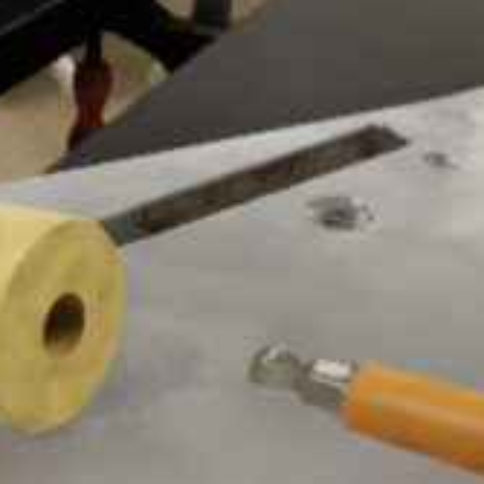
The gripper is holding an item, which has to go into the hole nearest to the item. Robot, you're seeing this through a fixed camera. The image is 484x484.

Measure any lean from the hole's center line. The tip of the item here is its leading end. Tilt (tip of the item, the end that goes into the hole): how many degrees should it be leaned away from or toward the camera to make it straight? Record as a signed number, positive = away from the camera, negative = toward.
-4.6°
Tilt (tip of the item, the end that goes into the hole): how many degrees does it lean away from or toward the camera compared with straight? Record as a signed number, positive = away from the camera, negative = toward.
4.6°
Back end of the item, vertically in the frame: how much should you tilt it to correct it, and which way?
2.0°, up
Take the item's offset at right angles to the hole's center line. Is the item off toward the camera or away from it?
away
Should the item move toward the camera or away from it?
toward
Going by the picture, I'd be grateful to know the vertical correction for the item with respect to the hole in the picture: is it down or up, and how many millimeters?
Down, 1.5 mm
